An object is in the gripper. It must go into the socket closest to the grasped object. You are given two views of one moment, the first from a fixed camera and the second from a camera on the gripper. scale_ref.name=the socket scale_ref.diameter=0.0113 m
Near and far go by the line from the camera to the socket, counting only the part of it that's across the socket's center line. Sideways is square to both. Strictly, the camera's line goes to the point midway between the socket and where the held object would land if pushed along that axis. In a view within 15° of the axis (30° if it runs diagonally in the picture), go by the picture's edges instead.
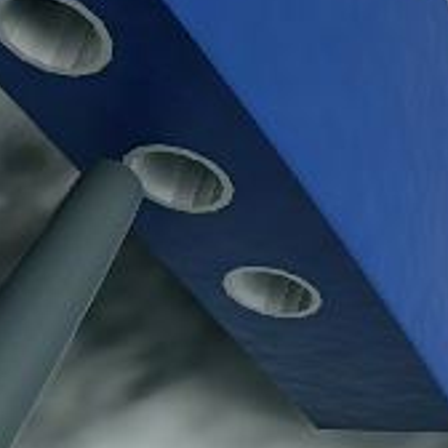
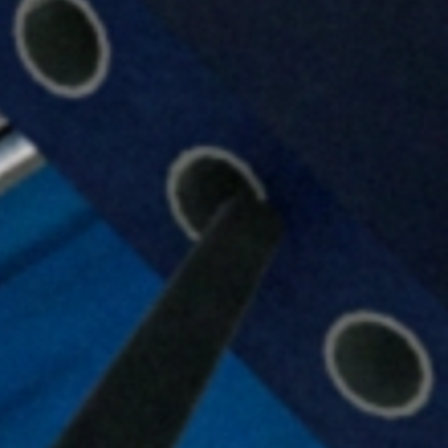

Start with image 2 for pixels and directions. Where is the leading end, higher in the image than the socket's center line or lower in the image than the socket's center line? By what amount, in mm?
4.3 mm lower
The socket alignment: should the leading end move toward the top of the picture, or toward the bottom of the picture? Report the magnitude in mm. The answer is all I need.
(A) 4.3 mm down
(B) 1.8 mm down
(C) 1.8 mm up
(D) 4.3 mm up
D
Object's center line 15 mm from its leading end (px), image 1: (56, 278)
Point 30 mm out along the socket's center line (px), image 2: (64, 318)
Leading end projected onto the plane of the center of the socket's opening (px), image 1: (123, 158)
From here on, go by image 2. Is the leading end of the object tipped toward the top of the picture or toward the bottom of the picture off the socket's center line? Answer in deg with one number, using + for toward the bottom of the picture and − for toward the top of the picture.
-14
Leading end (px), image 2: (252, 222)
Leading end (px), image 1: (113, 184)
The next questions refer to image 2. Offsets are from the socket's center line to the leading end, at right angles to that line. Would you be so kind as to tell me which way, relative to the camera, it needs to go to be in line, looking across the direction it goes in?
Away from the camera
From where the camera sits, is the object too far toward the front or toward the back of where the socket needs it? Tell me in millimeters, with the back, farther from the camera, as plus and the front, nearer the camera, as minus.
-5.3 mm
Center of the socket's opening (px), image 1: (177, 180)
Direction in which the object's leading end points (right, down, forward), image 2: [0.43, -0.66, 0.61]
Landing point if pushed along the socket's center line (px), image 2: (268, 209)
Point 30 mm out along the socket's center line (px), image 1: (81, 419)
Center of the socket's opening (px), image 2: (217, 201)
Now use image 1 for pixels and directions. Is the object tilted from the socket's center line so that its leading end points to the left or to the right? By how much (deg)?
6° right
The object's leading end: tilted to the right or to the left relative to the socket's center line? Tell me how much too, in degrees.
6° right
